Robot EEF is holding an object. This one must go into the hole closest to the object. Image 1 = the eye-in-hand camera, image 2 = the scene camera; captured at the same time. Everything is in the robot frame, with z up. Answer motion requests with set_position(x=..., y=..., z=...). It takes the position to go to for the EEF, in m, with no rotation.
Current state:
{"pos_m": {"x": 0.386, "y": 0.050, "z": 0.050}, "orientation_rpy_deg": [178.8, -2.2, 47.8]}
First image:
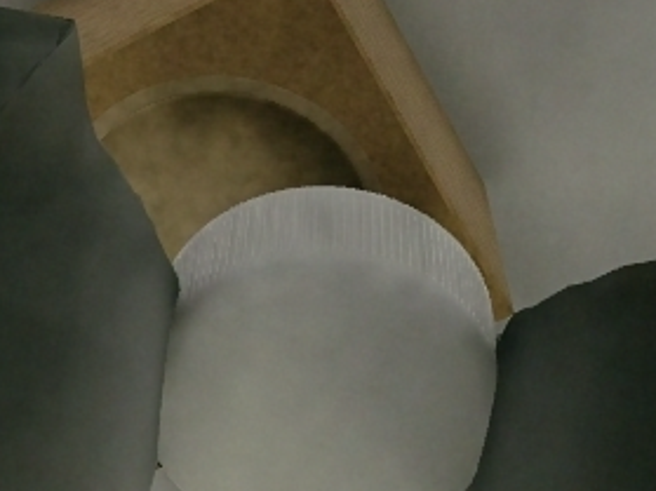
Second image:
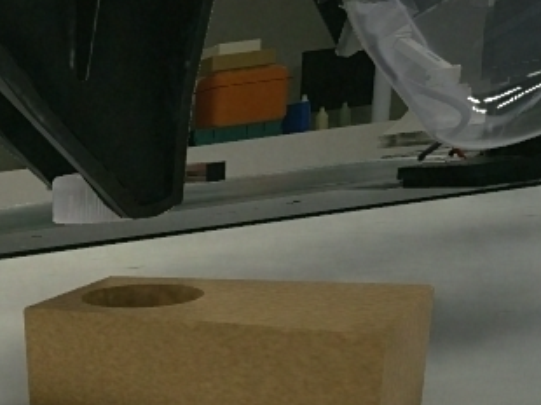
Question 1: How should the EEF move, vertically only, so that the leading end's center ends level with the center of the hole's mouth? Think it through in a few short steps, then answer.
Now at {"x": 0.386, "y": 0.050, "z": 0.050}
Move by {"x": 0.000, "y": 0.000, "z": -0.020}
x: 0.386 + 0.000 = 0.386
y: 0.050 + 0.000 = 0.050
z: 0.050 - 0.020 = 0.030
=> set_position(x=0.386, y=0.050, z=0.030)
